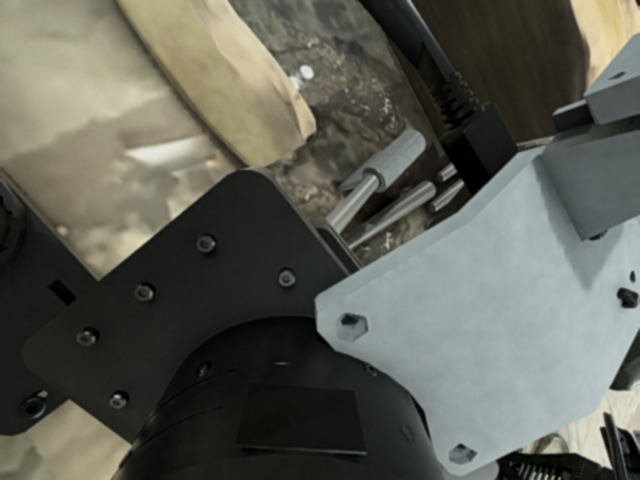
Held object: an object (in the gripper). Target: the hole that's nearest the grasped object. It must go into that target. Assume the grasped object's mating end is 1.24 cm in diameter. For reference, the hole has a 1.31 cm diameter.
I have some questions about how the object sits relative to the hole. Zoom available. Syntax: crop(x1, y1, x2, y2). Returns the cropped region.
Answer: crop(320, 130, 420, 230)
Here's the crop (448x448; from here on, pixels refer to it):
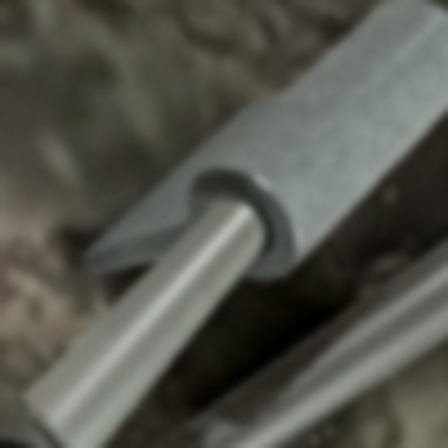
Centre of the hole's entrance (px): (241, 225)
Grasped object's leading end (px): (239, 225)
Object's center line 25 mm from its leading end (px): (159, 313)
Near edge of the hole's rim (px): (259, 207)
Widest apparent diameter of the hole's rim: 78 px
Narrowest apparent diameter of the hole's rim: 50 px
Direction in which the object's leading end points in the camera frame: [0.58, -0.65, 0.49]
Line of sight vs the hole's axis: 51.4°
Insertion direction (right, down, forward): [0.65, -0.65, 0.39]
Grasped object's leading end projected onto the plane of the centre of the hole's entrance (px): (255, 209)
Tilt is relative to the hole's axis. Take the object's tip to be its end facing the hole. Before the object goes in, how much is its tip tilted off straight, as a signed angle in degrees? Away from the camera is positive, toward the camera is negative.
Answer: +6.7°
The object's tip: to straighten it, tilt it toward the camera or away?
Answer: Toward, by 6.7°.
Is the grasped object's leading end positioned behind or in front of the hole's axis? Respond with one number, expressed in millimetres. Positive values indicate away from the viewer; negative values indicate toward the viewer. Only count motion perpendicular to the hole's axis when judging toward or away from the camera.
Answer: -5.6
